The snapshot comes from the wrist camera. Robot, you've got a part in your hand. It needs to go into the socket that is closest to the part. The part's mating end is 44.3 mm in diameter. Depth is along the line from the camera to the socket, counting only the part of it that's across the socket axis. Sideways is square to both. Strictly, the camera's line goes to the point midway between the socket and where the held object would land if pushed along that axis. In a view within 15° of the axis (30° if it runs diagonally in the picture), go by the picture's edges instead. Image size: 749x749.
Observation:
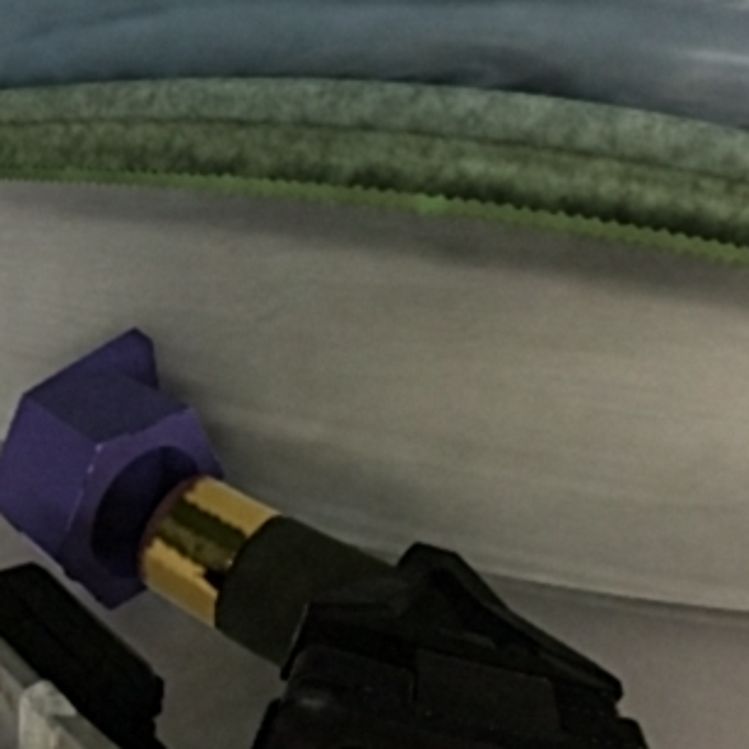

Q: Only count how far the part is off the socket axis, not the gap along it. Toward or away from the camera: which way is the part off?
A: Away from the camera
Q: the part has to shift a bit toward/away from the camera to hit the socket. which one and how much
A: toward, 14 mm
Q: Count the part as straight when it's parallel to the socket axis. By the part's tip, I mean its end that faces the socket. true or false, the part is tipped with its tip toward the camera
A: true
